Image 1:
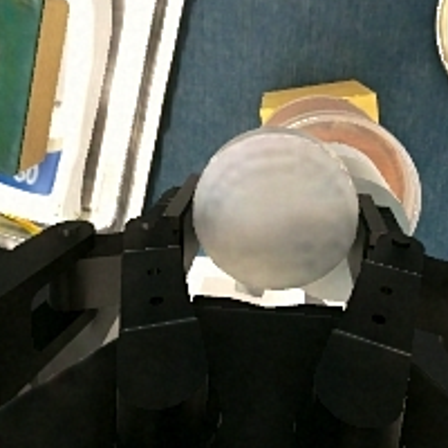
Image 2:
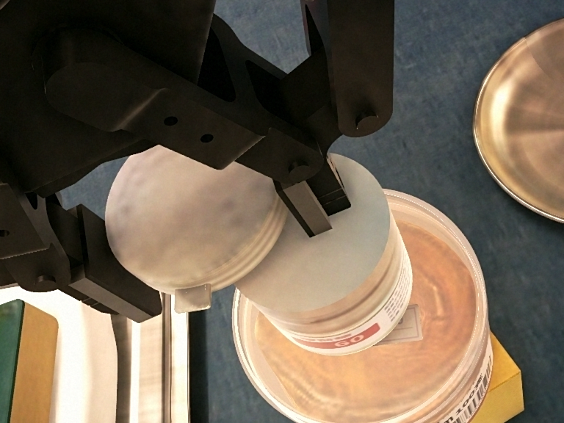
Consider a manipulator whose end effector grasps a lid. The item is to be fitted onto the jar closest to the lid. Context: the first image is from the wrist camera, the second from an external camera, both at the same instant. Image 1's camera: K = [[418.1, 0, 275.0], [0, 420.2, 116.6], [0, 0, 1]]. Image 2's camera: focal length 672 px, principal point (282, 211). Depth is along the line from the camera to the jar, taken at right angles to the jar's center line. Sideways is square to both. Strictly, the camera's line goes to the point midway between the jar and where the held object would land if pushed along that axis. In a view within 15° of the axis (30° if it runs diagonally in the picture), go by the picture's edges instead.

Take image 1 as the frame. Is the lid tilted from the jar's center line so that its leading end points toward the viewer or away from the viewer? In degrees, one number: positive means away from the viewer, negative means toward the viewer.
1

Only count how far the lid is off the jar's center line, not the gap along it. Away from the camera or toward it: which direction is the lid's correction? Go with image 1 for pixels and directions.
Away from the camera.

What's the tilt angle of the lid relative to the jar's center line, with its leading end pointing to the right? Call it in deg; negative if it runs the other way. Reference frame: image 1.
1

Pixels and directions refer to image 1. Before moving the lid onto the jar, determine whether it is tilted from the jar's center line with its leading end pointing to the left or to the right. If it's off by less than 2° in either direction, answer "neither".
neither
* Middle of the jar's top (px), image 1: (342, 241)
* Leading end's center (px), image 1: (276, 202)
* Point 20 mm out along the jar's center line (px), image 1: (353, 274)
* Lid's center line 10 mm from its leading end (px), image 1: (275, 215)
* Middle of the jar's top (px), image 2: (301, 227)
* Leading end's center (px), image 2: (203, 209)
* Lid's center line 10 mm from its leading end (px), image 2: (187, 193)
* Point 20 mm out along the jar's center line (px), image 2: (278, 192)
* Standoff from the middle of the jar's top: 4 mm
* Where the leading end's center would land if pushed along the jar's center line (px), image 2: (209, 216)
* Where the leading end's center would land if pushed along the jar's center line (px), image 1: (276, 197)

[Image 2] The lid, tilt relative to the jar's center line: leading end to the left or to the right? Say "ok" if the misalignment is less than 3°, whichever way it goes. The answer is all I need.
ok
